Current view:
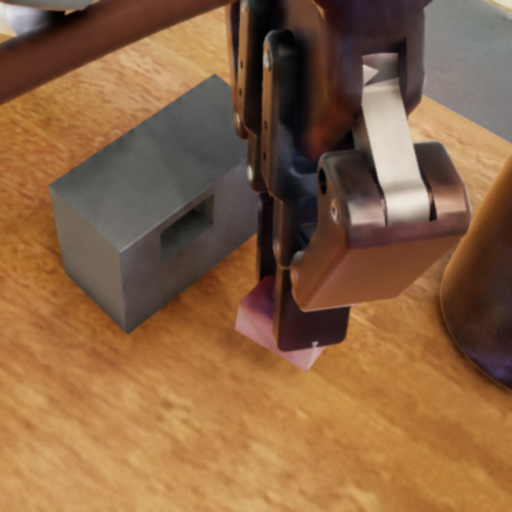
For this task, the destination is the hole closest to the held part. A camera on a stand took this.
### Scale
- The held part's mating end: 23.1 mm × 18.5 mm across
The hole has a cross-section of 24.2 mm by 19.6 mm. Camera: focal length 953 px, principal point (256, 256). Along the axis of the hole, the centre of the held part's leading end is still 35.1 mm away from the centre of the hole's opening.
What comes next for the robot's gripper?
Tilt the held part's back end 4 deg down in the image and 4 deg towards the camera, pivoting on its leading end. Shift the held part 2.4 mm away from the camera. Then guide it straight in.

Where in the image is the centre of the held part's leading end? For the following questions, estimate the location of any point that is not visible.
(260, 292)

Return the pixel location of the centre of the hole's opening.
(187, 229)

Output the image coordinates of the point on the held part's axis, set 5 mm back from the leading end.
(272, 302)

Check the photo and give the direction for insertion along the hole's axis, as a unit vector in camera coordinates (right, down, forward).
[-0.70, -0.62, 0.34]

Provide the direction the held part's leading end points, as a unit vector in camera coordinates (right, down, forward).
[-0.77, -0.58, 0.28]

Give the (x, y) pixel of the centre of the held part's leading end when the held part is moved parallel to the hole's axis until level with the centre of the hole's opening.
(186, 226)

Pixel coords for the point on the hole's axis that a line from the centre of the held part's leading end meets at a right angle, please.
(261, 295)
